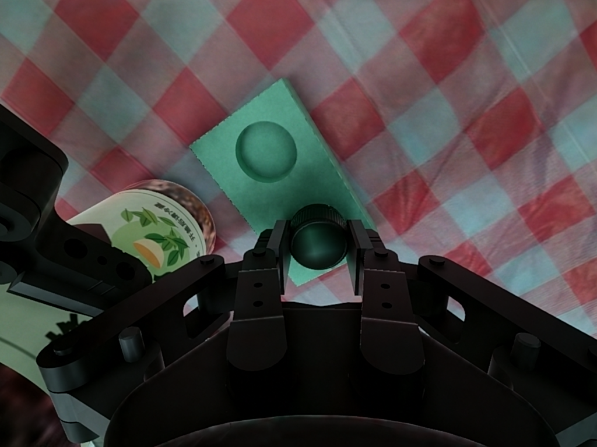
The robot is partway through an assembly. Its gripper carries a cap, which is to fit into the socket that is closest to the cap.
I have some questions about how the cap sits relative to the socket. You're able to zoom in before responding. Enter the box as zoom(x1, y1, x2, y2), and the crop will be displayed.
zoom(250, 160, 370, 280)
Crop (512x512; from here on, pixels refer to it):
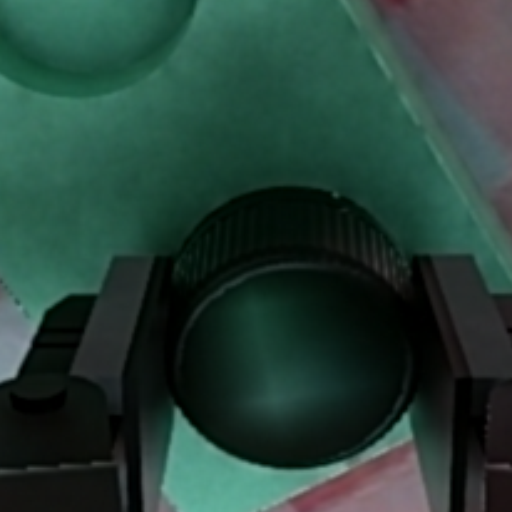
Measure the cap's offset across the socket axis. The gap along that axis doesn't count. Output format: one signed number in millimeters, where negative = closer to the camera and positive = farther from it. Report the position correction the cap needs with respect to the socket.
1.7
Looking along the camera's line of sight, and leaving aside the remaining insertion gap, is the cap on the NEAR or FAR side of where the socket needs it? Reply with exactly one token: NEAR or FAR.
NEAR
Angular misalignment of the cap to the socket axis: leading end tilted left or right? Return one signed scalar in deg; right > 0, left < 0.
-1.3
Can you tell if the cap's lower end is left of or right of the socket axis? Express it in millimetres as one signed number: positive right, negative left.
0.2
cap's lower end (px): (291, 298)
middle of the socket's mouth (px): (290, 297)
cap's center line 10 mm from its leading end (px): (292, 337)
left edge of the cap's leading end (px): (172, 295)
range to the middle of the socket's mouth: 16.9 cm
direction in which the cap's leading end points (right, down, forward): [0.05, -0.45, 0.89]
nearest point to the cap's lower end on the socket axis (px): (289, 310)
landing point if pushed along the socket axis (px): (292, 285)
